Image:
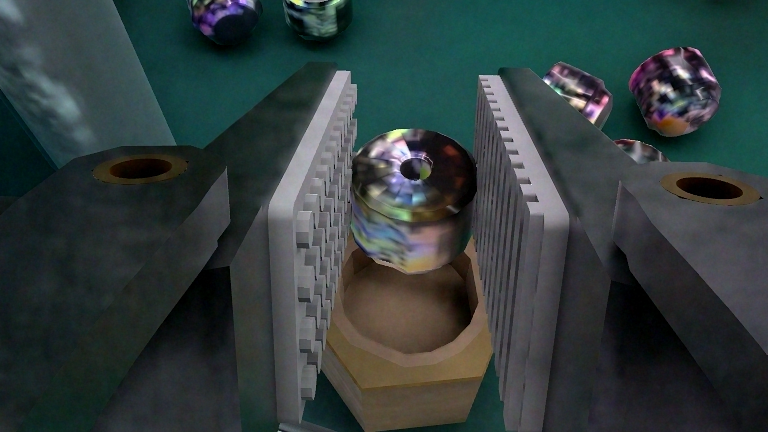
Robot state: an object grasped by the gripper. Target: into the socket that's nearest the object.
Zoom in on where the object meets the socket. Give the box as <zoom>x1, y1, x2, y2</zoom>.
<zoom>270, 90, 610, 430</zoom>
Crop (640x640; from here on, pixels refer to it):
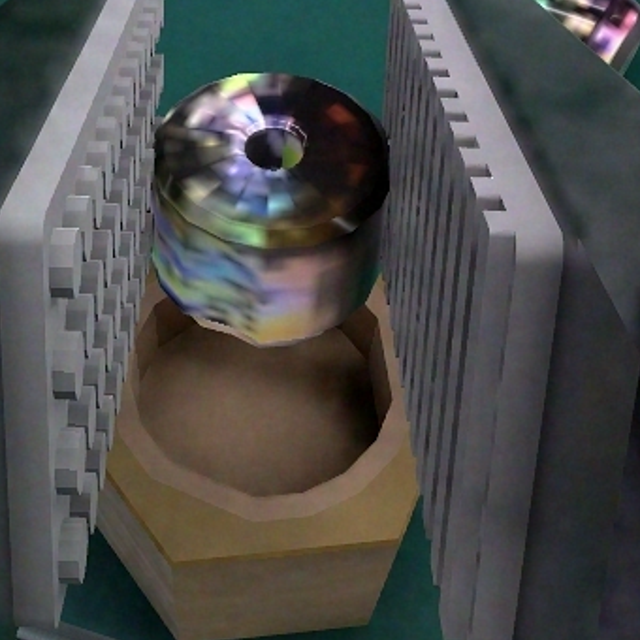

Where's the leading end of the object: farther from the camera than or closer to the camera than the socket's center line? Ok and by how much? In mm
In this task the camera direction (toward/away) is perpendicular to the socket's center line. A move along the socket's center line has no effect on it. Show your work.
Bottom at (262, 285), socket at (262, 370)
Gap along the axis ≈ 16.3 mm
Pushed straight in, it lands at (257, 363)
Its miss has a component of 6.4 px farther from the camera
Scale that way ≈ 9.57 px/mm
Offset = 6.4 / 9.57 = 0.7 mm
Answer: farther, 0.7 mm

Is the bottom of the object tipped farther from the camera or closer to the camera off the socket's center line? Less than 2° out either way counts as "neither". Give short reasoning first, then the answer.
Bottom at (262, 285)
10 mm back along its center line: (269, 207)
If it were straight, that would be at (266, 227)
The difference has a component of 21.5 px farther from the camera
At about 10.87 px/mm, that's 21.5 / 10.87 = 2.0 mm
Its back end leans asin(2.0 / 10) = 12° that way, so its bottom points closer to the camera
Answer: closer
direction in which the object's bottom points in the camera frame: [-0.02, 0.65, 0.76]
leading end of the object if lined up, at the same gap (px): (267, 292)
